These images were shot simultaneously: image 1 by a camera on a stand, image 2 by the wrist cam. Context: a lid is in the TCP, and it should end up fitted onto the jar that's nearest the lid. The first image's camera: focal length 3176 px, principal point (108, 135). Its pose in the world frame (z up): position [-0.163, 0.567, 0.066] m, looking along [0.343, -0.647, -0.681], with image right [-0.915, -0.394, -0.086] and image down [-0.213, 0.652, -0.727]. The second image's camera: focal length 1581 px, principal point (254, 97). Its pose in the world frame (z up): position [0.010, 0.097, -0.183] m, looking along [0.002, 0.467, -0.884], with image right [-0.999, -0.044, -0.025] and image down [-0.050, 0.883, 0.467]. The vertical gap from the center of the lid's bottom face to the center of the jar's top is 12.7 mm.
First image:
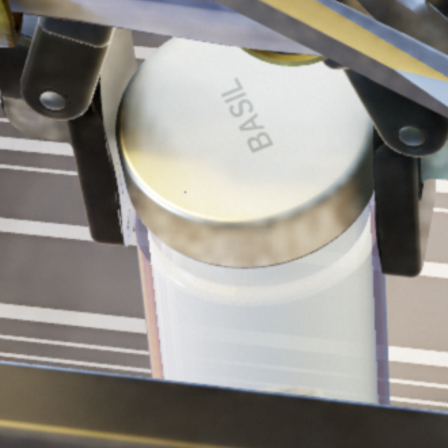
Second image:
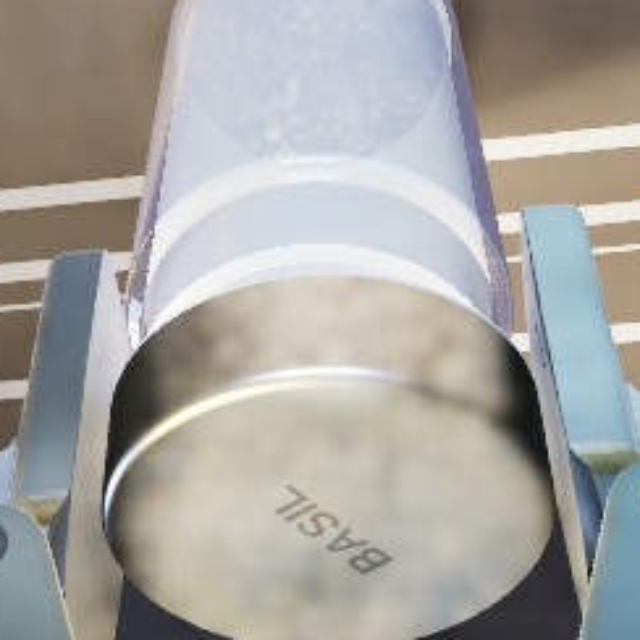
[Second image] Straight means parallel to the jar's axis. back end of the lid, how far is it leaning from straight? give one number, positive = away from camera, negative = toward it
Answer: +11°
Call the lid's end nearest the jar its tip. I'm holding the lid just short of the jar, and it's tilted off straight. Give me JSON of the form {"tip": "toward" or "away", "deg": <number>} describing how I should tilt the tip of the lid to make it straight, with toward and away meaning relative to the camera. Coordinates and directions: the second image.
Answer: {"tip": "away", "deg": 11}
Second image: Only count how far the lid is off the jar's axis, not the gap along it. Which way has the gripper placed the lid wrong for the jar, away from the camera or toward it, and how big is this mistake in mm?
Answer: Away from the camera, 1.8 mm.
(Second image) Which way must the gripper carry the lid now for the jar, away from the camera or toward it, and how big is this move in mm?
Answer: Toward the camera, 1.8 mm.
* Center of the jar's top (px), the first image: (257, 206)
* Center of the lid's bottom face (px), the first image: (252, 162)
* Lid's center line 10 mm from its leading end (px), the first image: (247, 128)
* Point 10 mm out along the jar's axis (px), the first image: (254, 165)
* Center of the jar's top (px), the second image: (318, 332)
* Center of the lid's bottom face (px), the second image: (324, 419)
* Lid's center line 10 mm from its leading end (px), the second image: (326, 497)
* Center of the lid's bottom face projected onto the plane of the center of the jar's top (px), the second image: (322, 345)
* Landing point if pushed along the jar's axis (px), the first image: (256, 214)
